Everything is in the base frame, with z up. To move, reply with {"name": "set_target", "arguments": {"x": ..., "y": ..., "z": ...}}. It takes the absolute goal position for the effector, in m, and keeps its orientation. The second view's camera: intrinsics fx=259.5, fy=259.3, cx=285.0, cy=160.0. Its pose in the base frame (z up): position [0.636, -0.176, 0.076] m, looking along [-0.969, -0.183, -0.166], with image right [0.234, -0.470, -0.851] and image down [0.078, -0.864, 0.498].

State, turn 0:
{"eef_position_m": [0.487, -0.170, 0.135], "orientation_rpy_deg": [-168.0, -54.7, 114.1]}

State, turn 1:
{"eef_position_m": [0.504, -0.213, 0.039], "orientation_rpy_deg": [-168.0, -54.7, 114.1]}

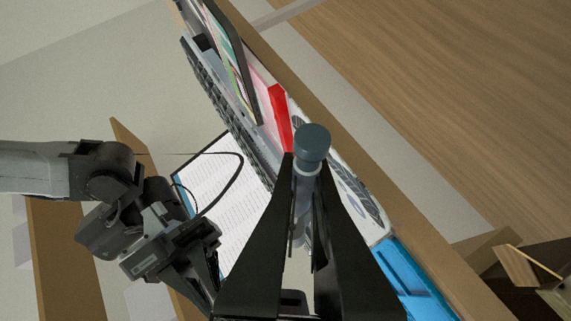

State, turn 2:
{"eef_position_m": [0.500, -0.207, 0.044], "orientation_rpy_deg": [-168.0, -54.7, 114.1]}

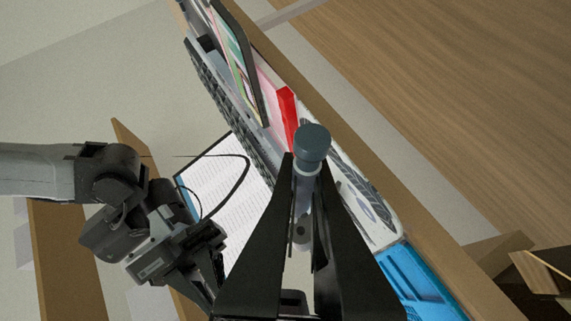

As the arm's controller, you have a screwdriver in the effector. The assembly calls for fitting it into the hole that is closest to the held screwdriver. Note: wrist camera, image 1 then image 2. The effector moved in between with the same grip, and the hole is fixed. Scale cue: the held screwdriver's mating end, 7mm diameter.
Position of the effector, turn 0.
[0.487, -0.170, 0.135]

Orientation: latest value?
[-168.0, -54.7, 114.1]
